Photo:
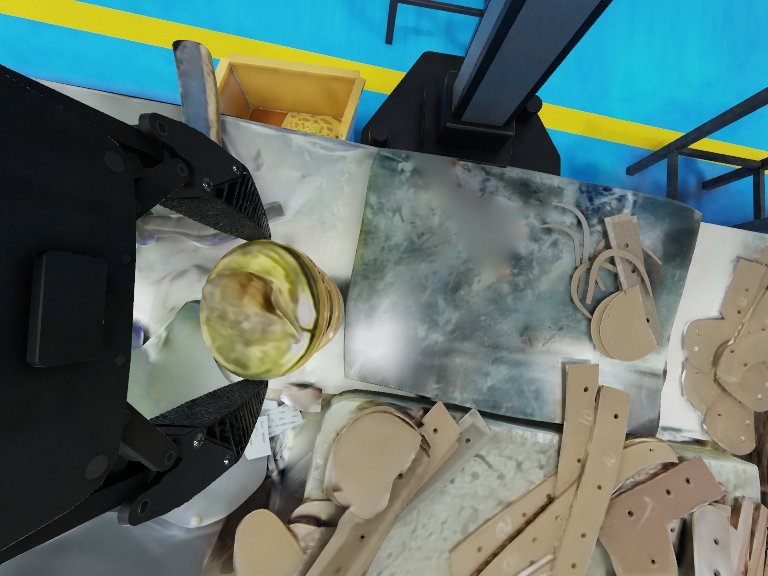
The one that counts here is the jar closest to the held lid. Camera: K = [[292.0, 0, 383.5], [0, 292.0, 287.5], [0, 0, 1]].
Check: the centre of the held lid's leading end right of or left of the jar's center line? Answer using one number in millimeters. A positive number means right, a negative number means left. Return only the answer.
0.0
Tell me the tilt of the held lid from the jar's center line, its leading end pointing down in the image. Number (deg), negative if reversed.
-1
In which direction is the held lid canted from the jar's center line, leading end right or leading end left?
right
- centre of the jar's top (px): (284, 308)
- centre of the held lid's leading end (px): (267, 308)
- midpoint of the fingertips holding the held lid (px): (273, 308)
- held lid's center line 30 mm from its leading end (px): (230, 308)
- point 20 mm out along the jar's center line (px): (277, 308)
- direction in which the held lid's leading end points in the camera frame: [0.25, 0.07, 0.96]
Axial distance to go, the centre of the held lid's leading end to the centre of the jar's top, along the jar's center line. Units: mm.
Unclear from nearly end-on: about 31 to 56 mm. A look from the side would help.
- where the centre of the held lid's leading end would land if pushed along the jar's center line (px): (284, 309)
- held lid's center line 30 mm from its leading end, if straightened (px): (250, 308)
